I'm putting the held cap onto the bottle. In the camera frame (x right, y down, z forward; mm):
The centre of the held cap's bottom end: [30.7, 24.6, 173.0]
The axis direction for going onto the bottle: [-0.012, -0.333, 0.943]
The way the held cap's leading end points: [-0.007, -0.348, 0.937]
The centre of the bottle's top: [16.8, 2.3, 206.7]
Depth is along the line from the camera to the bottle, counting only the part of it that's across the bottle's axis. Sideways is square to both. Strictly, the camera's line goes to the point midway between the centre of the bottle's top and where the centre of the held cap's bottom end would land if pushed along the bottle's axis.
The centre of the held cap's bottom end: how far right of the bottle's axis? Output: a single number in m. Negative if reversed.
+0.0096
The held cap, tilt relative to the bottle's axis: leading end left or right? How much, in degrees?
right, 1 degree
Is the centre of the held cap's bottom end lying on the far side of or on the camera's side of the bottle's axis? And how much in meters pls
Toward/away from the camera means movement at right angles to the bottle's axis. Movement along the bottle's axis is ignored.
far side, 0.0136 m
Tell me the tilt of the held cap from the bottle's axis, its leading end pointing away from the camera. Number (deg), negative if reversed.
-1
